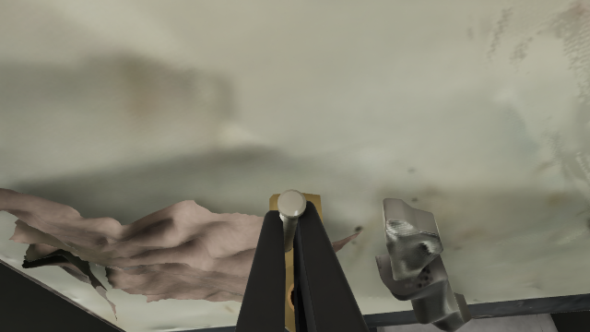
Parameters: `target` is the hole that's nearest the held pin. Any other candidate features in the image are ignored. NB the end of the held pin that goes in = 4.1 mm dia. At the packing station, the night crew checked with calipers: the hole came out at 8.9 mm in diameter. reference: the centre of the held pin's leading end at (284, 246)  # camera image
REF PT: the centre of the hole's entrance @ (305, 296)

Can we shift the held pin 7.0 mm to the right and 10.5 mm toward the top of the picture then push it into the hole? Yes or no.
No. That move goes the wrong way. Tilt the held pin's rear end 6 degrees toward the bottom of the picture, pivoting on its leading end. Shift the held pin 7.0 mm to the right and 10.5 mm toward the bottom of the picture. Then push it straight in.
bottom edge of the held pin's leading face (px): (284, 254)
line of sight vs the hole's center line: 6 degrees
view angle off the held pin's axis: 17 degrees
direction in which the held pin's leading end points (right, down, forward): [-0.07, 0.47, 0.88]
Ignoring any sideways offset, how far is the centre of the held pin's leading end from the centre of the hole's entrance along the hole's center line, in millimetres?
Can't tell exactly from nearly end-on: roughly 14 to 28 mm. A look from the side would settle it.
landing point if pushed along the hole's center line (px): (282, 261)
